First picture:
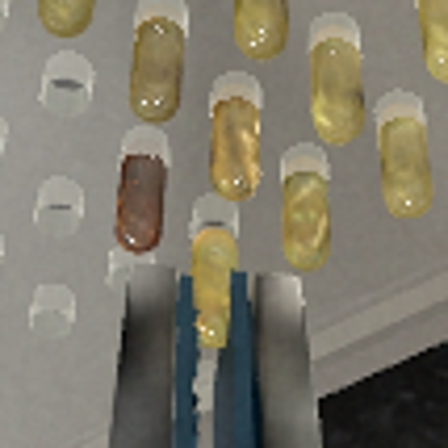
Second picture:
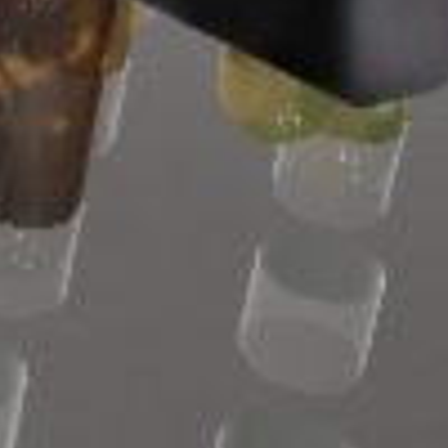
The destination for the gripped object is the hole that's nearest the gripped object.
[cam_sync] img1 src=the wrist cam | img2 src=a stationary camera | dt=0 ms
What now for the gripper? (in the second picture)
Move the gripped object 4 mm to the right and 3 mm toward the viewer. Then slide it straight in.
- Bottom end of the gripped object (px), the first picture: (214, 234)
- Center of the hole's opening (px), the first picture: (214, 236)
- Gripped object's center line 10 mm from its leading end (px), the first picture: (213, 288)
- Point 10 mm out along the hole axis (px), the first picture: (212, 288)
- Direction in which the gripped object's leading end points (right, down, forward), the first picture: [0.00, -0.72, 0.70]
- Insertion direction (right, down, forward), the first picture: [0.00, -0.72, 0.69]
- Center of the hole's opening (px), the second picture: (321, 264)
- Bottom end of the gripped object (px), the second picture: (268, 134)
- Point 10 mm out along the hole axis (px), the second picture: (362, 94)
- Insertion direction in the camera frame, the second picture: [-0.12, 0.89, 0.45]
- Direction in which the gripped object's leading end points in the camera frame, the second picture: [-0.12, 0.89, 0.45]
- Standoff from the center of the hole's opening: 5 mm
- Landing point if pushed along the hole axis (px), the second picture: (251, 212)
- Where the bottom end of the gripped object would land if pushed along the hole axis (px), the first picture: (215, 210)

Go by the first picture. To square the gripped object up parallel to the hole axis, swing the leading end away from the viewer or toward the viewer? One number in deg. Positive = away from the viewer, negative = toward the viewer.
-0.3
